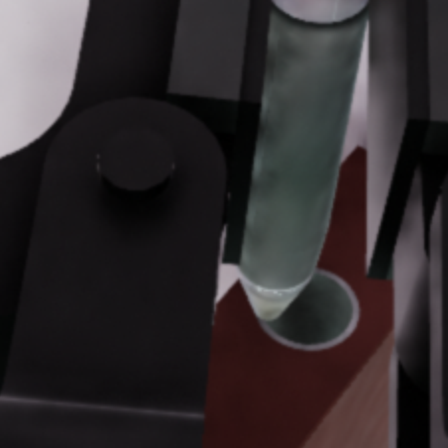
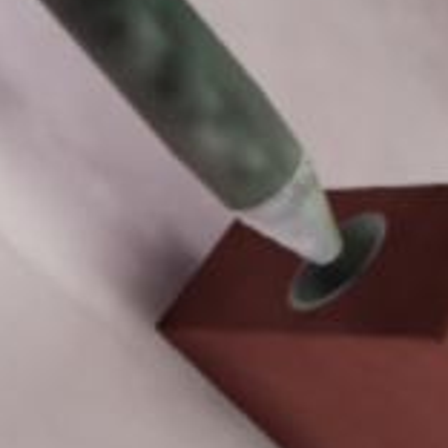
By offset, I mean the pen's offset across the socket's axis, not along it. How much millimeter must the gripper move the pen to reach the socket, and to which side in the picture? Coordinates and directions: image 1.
5 mm to the right

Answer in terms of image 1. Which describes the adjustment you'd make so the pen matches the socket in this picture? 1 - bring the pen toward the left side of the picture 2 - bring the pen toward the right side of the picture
2

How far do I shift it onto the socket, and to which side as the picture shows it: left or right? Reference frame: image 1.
5 mm to the right

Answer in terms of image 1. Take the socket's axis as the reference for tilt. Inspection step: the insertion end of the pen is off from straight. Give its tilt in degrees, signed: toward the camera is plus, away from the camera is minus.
-4.3°

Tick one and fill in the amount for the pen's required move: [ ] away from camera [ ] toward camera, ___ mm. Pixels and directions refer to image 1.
Away from camera, 4 mm

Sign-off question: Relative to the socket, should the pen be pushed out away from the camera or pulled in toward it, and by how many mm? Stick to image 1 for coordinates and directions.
Out away from the camera, 4 mm
